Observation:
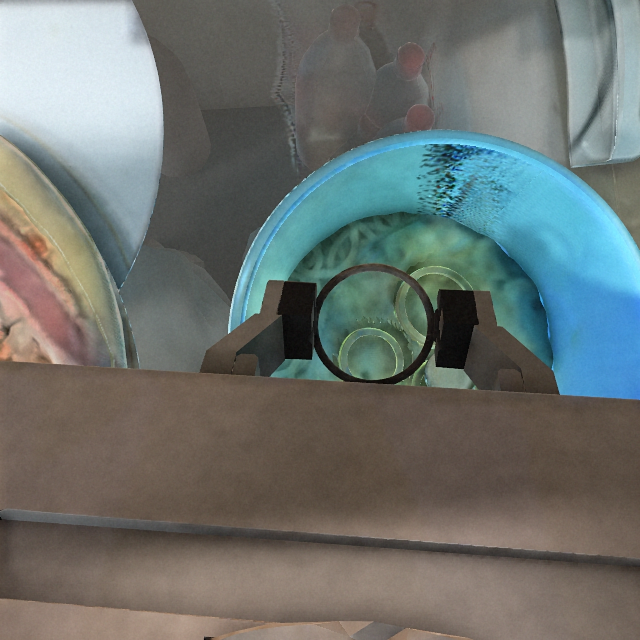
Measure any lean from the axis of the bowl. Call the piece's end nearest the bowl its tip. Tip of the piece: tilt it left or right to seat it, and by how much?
Left by 6°

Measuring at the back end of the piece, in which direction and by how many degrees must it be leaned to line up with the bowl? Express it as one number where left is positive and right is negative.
-6°

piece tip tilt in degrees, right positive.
6

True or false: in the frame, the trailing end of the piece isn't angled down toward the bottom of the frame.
False

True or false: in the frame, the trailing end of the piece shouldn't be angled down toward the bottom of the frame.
True

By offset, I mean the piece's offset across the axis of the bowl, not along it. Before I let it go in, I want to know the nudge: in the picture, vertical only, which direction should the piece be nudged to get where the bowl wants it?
Down

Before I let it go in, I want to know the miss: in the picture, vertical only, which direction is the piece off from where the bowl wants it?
Up

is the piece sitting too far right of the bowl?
no
